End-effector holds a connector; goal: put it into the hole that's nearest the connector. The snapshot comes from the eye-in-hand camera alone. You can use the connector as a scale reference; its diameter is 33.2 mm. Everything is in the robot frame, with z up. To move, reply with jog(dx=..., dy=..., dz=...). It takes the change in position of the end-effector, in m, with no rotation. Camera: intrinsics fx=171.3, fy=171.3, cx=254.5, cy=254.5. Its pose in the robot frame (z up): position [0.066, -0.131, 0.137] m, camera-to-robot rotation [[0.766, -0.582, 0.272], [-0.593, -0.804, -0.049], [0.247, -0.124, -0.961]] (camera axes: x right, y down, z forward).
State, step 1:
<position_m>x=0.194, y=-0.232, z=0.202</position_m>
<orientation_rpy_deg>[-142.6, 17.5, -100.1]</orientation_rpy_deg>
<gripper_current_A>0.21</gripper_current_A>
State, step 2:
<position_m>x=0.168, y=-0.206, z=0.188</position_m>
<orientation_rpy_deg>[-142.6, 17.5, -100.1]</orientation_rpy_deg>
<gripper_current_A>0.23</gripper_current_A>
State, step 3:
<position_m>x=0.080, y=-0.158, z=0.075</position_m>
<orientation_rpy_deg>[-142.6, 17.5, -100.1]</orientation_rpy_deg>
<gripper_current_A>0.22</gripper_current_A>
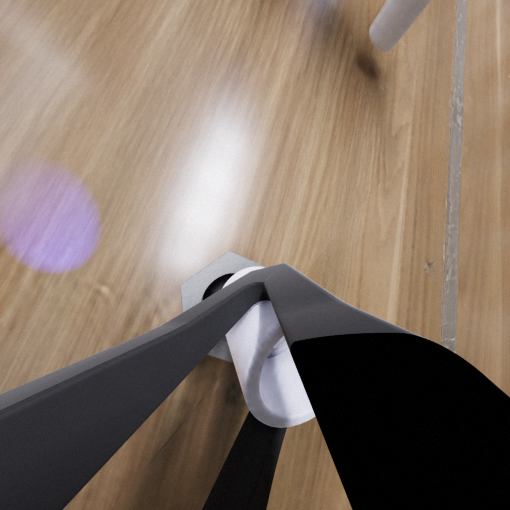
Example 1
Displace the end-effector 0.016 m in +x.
jog(dx=0.016, dy=0.000, dz=0.000)

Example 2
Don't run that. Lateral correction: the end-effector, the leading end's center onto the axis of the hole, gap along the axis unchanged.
jog(dx=-0.008, dy=0.001, dz=0.000)

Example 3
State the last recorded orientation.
[-142.6, 17.5, -100.1]
